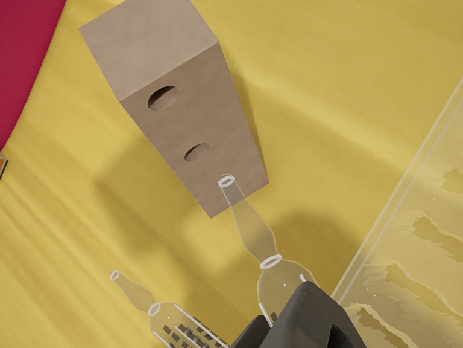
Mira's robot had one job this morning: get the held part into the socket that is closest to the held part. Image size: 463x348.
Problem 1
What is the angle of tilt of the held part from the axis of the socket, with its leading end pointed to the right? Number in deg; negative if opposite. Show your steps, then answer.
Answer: Leading end at (222, 174)
30 mm back along its center line: (267, 255)
If it were straight, that would be at (272, 255)
The difference has a component of 4.5 px to the left
At about 3.51 px/mm, that's 4.5 / 3.51 = 1.3 mm
Its rear end leans asin(1.3 / 30) = 2° that way, so its leading end points to the right
Answer: 2

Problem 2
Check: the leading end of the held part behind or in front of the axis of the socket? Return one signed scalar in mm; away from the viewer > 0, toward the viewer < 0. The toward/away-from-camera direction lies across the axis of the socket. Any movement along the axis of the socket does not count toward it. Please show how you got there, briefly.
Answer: Leading end at (222, 174), socket at (197, 152)
Gap along the axis ≈ 9.7 mm
Pushed straight in, it lands at (207, 150)
Its miss has a component of 3.6 px away from the viewer
Scale that way ≈ 1.49 px/mm
Offset = 3.6 / 1.49 = 2.4 mm
Answer: 2.4

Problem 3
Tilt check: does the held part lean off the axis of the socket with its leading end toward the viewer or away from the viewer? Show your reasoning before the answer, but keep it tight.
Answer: If it were straight, the held part would be seen about 65° from end-on
It's seen about 62° from end-on
Its rear end leans 65 - 62 = 3° toward the viewer, so its leading end points away from the viewer
Answer: away
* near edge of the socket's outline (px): (193, 146)
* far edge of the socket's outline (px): (200, 158)
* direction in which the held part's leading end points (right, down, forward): [-0.44, -0.77, 0.46]
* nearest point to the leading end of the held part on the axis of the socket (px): (211, 176)
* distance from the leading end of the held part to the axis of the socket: 4.0 mm
